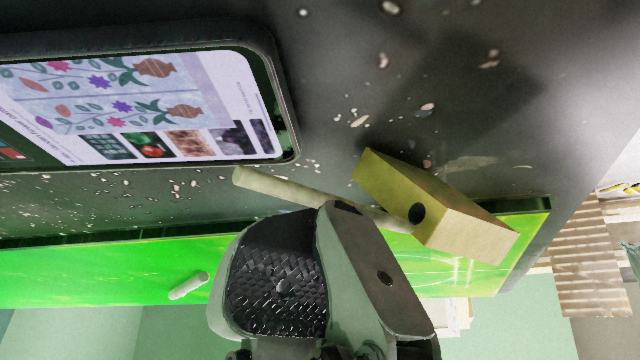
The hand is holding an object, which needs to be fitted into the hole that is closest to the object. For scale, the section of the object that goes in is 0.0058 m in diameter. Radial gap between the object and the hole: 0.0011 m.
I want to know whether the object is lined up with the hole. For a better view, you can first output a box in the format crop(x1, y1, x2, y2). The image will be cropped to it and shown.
crop(350, 180, 450, 280)
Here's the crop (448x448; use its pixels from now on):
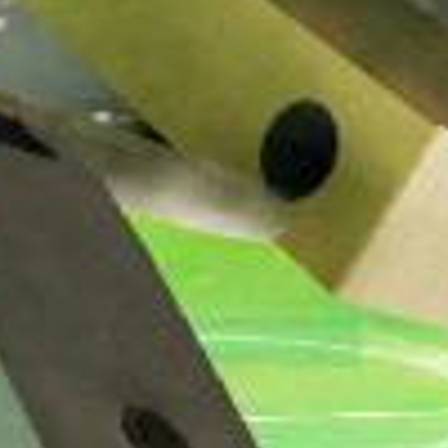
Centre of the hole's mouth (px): x=298, y=150
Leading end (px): x=281, y=219
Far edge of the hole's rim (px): x=265, y=140
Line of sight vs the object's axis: 44 deg
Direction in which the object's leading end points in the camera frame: [0.81, 0.28, 0.52]
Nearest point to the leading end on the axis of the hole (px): x=286, y=145
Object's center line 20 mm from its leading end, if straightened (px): x=103, y=167
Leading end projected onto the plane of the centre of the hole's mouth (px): x=293, y=223

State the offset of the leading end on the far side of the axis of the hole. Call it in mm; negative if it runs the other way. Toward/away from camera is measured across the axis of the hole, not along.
-1.9

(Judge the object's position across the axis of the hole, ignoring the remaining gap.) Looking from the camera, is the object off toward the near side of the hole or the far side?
Near side
